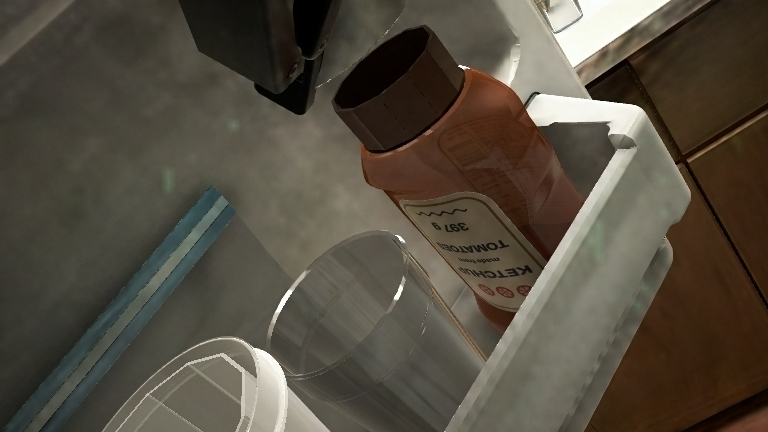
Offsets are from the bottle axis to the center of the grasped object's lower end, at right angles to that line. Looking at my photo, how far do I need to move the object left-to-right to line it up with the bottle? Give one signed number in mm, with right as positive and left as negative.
+3 mm
